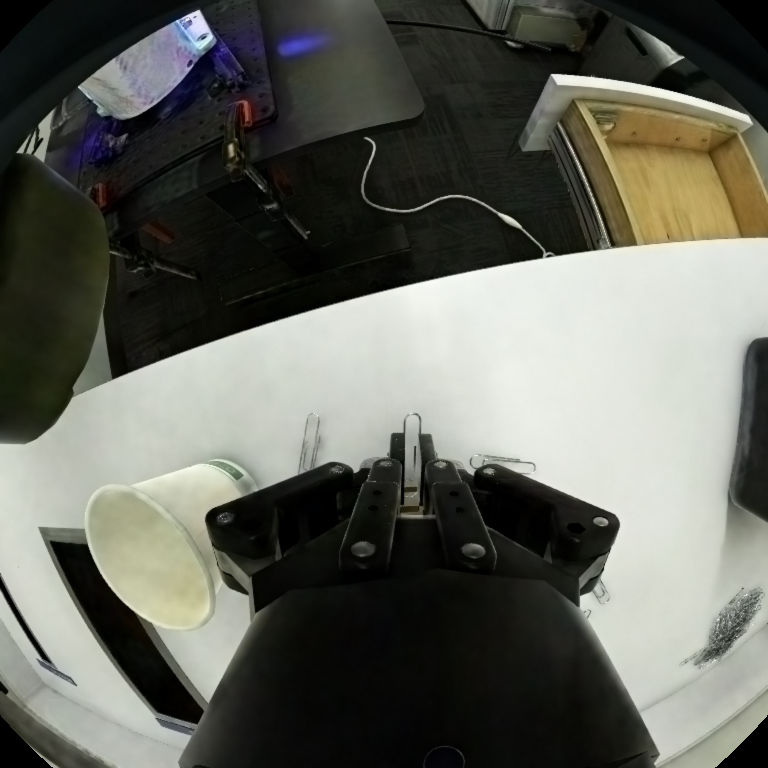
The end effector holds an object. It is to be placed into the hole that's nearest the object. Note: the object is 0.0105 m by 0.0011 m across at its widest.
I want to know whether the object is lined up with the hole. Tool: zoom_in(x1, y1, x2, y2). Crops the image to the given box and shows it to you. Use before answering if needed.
zoom_in(380, 430, 490, 540)
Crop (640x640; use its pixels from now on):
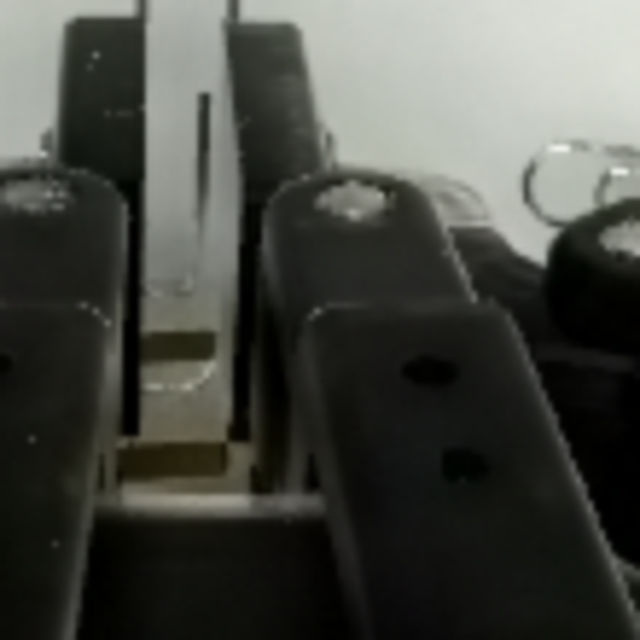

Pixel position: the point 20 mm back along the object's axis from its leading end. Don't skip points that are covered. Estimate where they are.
(176, 208)

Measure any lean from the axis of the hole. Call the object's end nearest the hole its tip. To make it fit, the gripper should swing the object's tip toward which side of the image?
Right

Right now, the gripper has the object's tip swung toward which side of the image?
Left

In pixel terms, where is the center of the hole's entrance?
(150, 462)

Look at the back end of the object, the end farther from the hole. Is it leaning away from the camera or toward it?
Away

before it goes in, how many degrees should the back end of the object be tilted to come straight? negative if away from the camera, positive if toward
+6°

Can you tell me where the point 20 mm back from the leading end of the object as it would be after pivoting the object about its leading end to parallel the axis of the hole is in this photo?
(161, 220)

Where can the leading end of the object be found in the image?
(171, 398)

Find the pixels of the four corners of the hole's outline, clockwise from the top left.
(71, 447), (229, 439), (232, 476), (70, 484)

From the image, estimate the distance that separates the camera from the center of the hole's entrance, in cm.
19.8 cm

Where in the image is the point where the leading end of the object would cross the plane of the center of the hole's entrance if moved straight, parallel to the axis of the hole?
(174, 457)

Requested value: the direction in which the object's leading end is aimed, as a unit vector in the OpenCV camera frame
[0.00, 0.98, 0.21]

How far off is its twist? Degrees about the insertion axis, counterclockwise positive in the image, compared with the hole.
+10

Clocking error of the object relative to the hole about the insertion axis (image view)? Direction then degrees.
CCW 10 deg

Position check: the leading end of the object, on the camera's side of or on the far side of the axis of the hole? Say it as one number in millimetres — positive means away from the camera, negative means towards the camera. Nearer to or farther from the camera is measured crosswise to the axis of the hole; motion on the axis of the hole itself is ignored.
0
